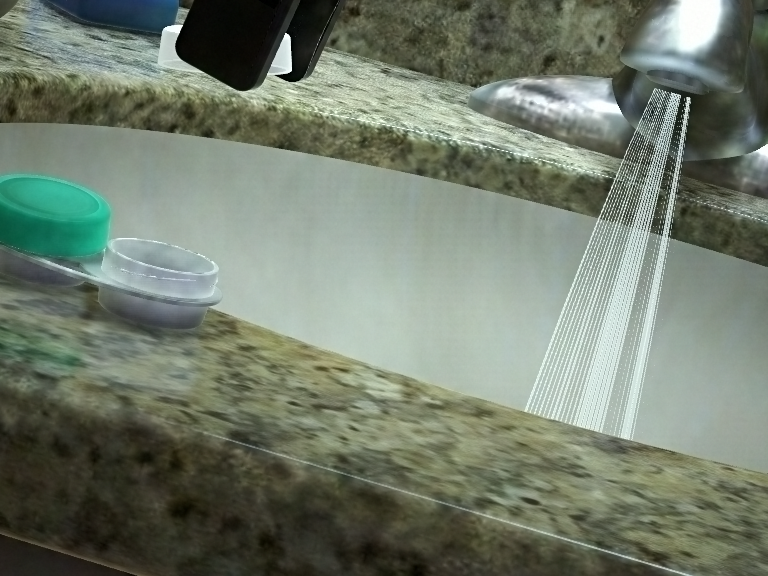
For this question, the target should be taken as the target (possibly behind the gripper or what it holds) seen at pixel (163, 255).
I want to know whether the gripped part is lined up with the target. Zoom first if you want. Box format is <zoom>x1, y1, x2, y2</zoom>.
<zoom>0, 0, 400, 400</zoom>
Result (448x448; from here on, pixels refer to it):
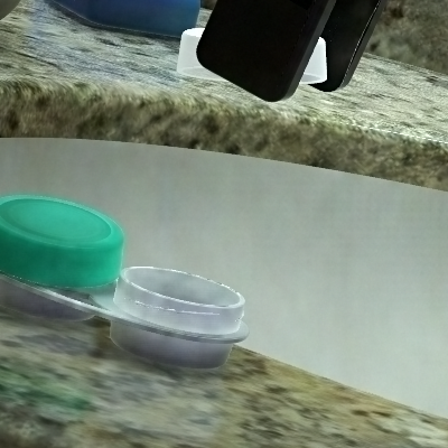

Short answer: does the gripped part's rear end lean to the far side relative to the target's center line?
yes

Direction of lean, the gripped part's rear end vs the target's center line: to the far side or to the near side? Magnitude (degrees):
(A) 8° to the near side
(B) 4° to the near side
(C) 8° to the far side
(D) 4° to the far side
D

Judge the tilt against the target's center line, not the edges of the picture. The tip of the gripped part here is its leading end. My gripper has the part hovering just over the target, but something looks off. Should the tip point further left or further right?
Further left.

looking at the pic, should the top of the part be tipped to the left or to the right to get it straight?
right

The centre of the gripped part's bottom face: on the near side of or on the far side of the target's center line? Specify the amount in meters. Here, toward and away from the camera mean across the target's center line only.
0.0165 m to the far side

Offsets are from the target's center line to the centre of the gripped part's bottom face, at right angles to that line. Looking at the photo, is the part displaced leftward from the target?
No

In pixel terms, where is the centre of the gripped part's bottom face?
(251,75)

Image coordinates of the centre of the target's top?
(182,286)

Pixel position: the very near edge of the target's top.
(179,300)

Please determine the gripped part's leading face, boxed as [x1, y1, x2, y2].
[176, 67, 326, 84]

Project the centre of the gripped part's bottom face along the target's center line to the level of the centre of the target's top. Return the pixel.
(205,273)

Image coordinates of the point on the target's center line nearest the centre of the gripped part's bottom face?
(229,84)
